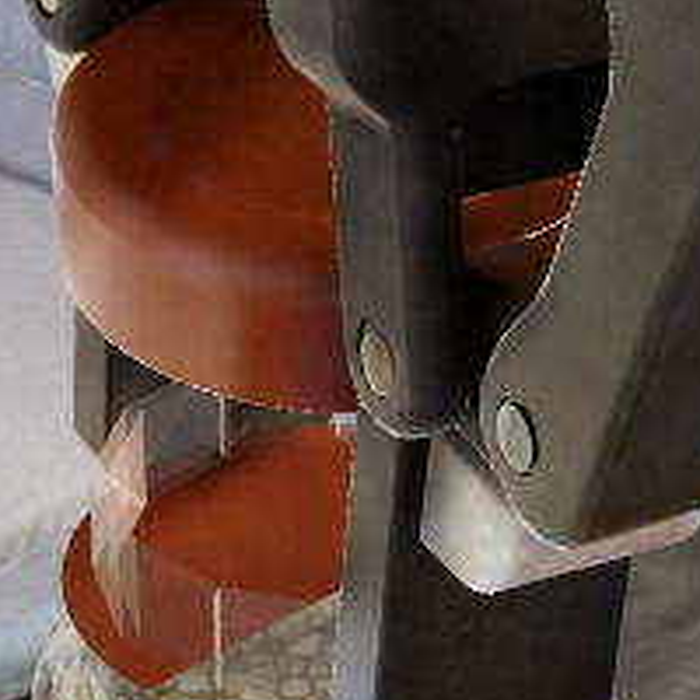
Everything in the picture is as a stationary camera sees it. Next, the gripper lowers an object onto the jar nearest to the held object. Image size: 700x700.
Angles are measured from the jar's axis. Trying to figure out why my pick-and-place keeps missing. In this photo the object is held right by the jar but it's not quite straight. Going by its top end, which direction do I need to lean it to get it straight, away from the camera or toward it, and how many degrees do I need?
Away from the camera, 4°
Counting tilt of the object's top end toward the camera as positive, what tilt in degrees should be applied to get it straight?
-4°
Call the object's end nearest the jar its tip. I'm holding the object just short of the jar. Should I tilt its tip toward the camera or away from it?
Toward the camera.
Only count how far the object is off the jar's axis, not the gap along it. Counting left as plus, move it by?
1.4 mm
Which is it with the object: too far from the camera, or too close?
Too far from the camera, 1.7 mm.
